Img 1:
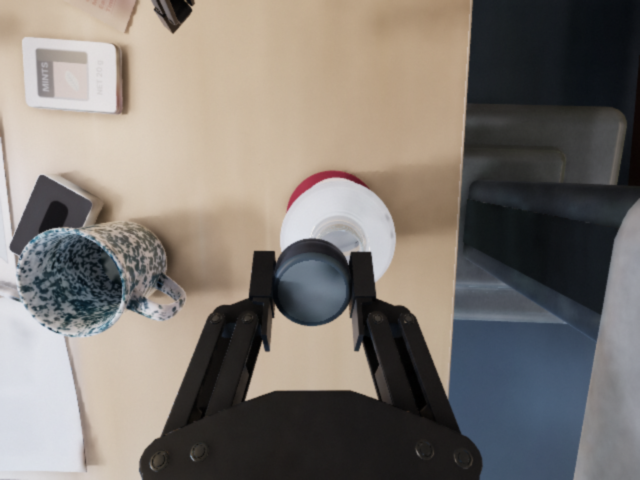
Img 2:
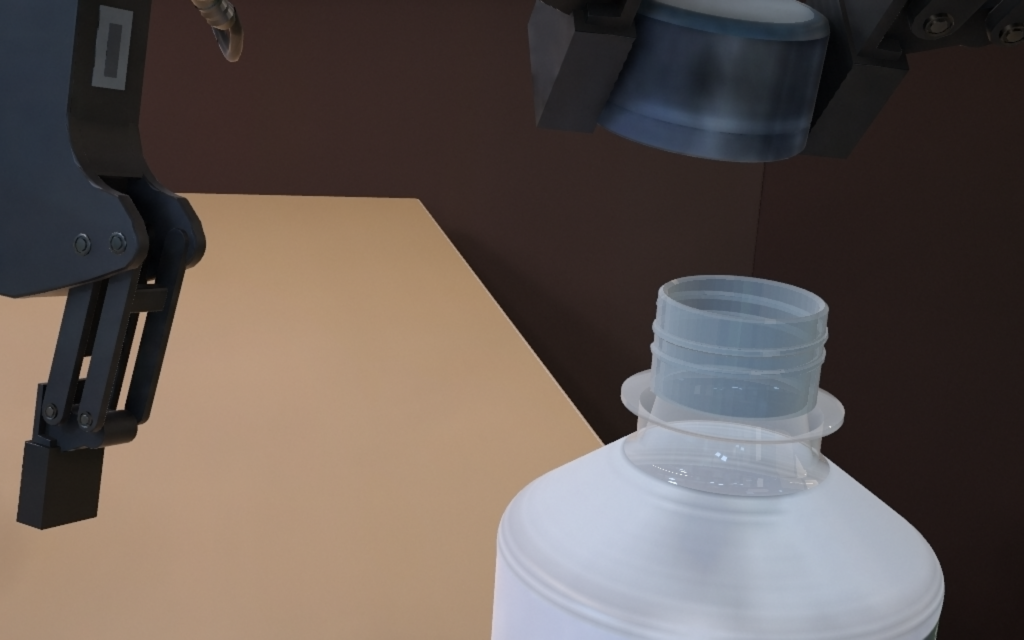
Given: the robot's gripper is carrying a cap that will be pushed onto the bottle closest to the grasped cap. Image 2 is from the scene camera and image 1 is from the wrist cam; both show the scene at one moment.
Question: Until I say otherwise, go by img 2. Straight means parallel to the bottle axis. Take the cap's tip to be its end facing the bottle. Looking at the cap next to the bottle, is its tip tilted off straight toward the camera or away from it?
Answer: Its tip is tilted off away from the camera.

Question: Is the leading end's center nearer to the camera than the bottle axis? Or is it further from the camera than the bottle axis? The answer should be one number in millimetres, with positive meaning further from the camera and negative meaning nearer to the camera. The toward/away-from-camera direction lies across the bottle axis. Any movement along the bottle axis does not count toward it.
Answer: -7

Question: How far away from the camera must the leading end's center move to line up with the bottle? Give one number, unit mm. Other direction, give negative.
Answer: 7

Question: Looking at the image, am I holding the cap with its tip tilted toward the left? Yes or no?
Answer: Yes
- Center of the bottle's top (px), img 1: (338, 253)
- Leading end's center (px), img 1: (312, 273)
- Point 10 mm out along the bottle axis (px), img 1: (338, 258)
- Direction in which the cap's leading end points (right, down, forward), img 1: [-0.02, -0.31, 0.95]
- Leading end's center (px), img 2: (693, 126)
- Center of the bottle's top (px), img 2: (743, 296)
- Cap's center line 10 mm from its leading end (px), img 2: (707, 54)
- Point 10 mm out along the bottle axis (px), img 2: (750, 229)
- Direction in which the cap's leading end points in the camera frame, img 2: [-0.15, 0.91, 0.40]
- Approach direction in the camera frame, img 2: [-0.06, 0.96, 0.28]
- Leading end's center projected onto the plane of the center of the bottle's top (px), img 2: (675, 301)
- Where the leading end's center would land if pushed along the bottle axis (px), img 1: (314, 259)

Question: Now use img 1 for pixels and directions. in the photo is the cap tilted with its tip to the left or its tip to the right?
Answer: left

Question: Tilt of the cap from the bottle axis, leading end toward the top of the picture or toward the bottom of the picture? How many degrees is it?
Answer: Up, 8.2°

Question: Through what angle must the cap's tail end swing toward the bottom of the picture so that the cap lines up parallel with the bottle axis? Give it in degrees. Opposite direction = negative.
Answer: -8.2
